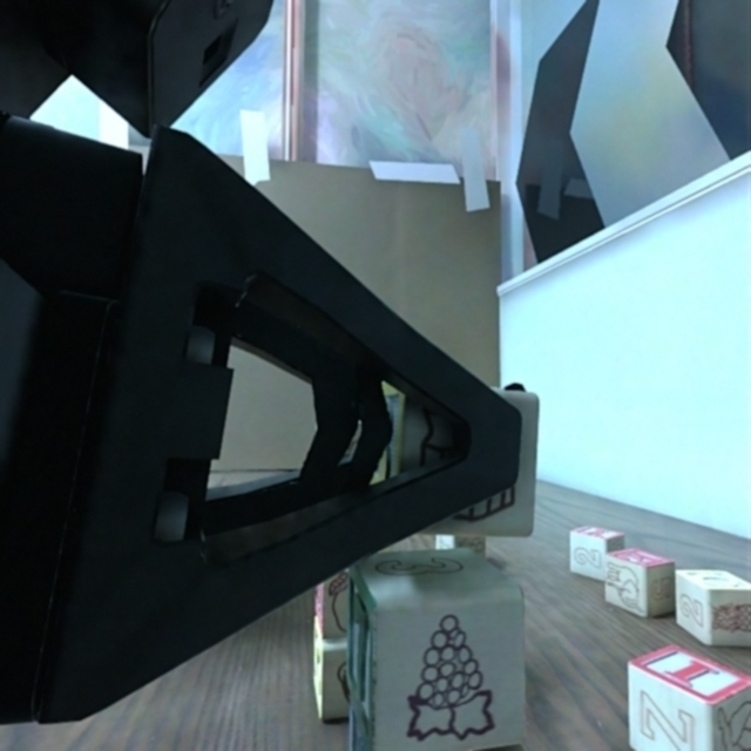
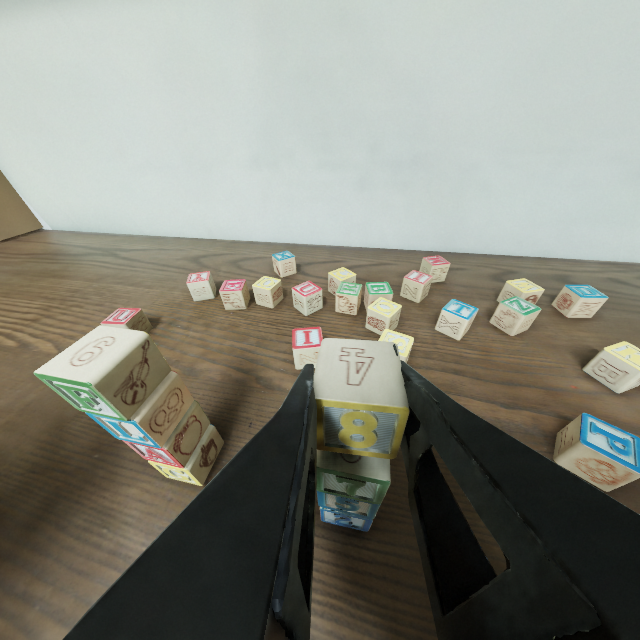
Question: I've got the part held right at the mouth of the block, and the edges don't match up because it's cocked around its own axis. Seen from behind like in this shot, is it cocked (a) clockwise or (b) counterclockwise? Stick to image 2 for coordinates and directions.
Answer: b
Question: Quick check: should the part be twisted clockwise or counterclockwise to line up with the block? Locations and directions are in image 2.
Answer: clockwise
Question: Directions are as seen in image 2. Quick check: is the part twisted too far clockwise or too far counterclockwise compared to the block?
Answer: counterclockwise
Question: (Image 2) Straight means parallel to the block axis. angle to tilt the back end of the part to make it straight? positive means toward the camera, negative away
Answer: +4.7°
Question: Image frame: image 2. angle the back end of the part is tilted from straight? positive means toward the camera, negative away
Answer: -4.7°
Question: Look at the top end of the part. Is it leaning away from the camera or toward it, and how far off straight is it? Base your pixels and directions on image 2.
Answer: Away from the camera, 4.7 degrees
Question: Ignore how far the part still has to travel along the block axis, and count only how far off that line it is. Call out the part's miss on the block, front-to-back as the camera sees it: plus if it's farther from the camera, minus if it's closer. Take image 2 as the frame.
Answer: +2 mm
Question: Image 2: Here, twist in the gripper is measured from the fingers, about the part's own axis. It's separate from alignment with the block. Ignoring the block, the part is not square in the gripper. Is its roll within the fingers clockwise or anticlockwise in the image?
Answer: Clockwise
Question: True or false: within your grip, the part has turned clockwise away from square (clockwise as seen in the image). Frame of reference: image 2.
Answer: True
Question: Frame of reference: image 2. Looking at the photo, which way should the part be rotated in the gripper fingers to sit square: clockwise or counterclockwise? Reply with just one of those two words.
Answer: counterclockwise
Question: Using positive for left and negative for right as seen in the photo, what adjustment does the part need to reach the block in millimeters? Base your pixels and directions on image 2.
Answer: -1 mm
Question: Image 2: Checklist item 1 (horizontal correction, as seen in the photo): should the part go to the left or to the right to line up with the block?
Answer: Right
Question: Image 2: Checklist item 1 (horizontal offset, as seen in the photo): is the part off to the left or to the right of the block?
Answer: Left
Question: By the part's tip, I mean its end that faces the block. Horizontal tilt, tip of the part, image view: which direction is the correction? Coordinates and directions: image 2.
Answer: Left
